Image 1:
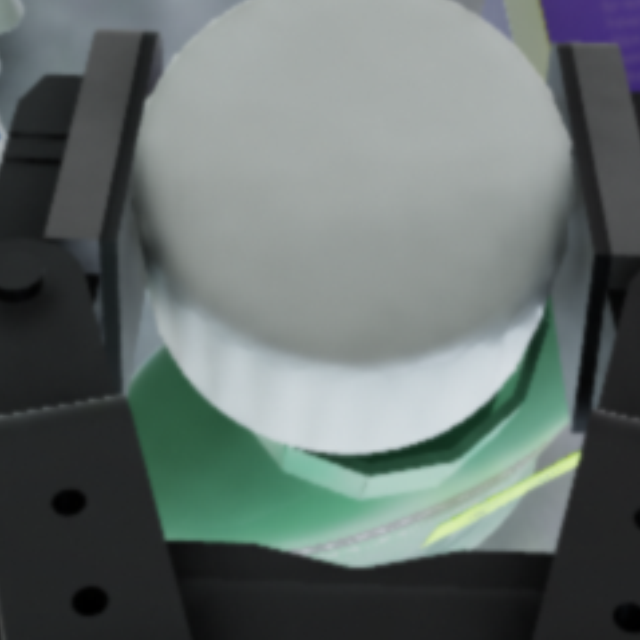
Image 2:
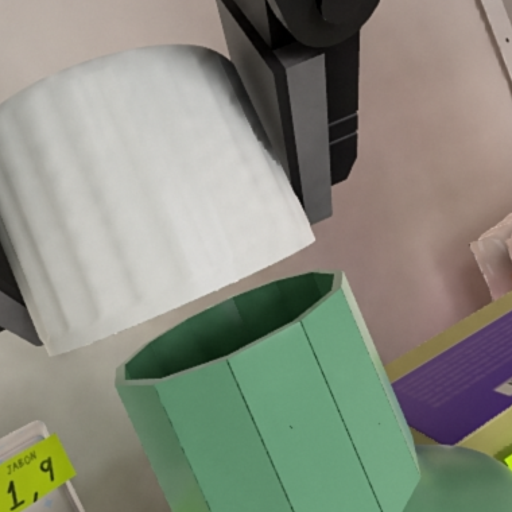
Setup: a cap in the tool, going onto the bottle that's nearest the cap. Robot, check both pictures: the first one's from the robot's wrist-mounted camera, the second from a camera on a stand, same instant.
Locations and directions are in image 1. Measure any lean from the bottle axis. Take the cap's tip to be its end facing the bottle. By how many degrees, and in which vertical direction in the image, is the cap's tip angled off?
5° down
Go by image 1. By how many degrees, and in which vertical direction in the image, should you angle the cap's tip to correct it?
5° up
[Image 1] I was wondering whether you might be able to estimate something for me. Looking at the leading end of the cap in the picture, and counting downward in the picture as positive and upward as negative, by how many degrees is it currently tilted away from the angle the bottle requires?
+5°
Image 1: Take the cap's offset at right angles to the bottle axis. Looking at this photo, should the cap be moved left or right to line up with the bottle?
It should be moved right.
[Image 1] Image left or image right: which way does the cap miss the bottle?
Image left
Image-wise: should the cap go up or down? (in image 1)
Down
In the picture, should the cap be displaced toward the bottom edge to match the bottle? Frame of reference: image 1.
Yes
